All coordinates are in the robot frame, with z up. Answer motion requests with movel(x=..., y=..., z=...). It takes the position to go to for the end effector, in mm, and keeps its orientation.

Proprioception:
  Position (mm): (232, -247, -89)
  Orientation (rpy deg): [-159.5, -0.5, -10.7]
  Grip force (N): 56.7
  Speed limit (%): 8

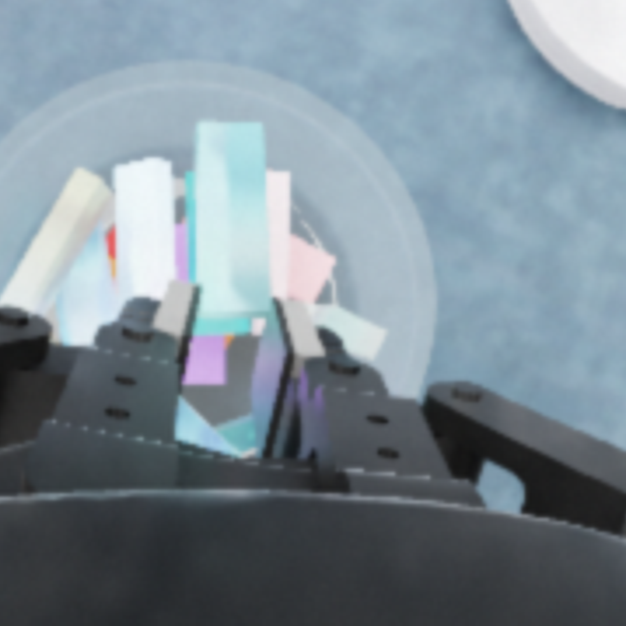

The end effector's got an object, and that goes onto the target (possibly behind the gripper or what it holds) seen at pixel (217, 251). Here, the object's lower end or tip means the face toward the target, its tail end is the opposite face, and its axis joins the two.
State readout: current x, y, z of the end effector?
(232, -247, -89)

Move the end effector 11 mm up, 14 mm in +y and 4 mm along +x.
movel(x=236, y=-233, z=-78)
